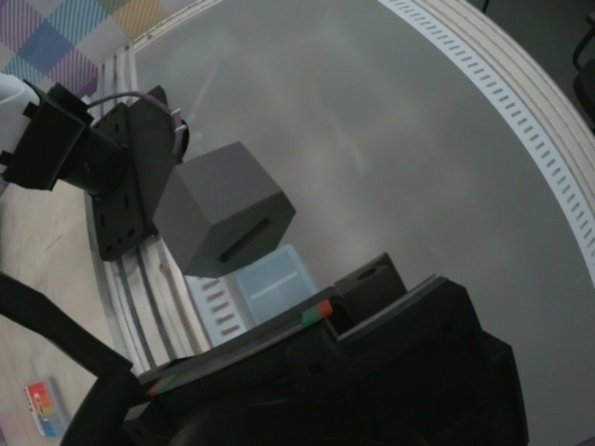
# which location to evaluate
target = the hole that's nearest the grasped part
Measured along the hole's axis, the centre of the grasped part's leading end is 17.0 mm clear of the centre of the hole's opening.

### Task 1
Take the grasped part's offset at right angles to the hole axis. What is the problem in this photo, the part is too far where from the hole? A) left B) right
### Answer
B

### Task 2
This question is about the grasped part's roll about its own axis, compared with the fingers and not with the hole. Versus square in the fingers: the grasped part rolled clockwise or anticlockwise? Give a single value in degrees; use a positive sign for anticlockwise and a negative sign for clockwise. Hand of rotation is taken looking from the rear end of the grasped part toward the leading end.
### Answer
-1

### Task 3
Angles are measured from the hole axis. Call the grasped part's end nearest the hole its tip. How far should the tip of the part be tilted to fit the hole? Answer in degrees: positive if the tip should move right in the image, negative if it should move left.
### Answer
-11°

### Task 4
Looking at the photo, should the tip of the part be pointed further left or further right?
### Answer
It should be pointed further left.

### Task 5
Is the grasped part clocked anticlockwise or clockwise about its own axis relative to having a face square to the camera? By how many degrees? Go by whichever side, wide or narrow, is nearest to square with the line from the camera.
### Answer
Anticlockwise, 11°

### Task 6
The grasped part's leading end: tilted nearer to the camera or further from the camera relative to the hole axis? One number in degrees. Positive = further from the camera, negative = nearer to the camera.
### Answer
+10

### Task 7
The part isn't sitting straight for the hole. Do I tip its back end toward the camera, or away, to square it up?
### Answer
Away

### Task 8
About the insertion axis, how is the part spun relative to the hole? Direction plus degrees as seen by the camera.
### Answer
CW 3°

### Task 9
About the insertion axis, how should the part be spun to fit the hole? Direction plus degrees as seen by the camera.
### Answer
CCW 3°
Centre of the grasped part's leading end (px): (264, 261)
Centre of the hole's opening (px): (244, 241)
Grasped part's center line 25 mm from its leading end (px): (283, 299)
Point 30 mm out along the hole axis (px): (274, 282)
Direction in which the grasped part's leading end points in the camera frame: [-0.45, -0.76, 0.48]
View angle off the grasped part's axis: 65°
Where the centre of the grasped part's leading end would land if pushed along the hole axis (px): (247, 239)
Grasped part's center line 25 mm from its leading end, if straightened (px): (291, 296)
